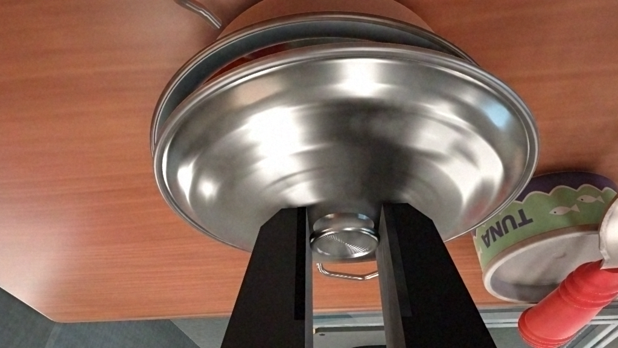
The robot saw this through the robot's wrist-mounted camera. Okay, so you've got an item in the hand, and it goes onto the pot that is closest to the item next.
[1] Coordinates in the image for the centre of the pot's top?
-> (326, 177)

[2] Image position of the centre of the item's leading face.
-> (340, 185)

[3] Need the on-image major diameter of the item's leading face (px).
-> 378

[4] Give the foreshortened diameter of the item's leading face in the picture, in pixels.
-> 217

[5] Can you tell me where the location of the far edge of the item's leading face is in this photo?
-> (340, 254)

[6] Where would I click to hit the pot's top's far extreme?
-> (330, 260)

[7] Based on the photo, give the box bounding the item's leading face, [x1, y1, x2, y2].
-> [157, 36, 532, 254]

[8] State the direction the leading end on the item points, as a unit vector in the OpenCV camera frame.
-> [-0.01, -0.83, 0.56]

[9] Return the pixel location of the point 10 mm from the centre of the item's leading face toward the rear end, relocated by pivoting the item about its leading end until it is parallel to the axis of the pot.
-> (342, 216)

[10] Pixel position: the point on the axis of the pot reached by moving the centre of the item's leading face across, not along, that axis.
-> (326, 198)

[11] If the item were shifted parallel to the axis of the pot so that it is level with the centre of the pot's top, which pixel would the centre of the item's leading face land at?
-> (339, 164)

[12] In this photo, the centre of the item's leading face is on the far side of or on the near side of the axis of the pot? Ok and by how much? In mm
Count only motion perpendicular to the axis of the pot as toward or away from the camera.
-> 5.4 mm to the near side

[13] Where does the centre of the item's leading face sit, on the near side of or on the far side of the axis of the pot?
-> Near side

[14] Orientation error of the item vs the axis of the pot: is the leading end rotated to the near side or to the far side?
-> Near side

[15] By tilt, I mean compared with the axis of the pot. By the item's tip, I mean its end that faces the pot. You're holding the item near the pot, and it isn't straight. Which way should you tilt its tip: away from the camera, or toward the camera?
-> away

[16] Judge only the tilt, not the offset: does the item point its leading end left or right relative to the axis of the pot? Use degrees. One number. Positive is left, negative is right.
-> 1

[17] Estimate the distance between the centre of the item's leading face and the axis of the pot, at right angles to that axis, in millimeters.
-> 6.7
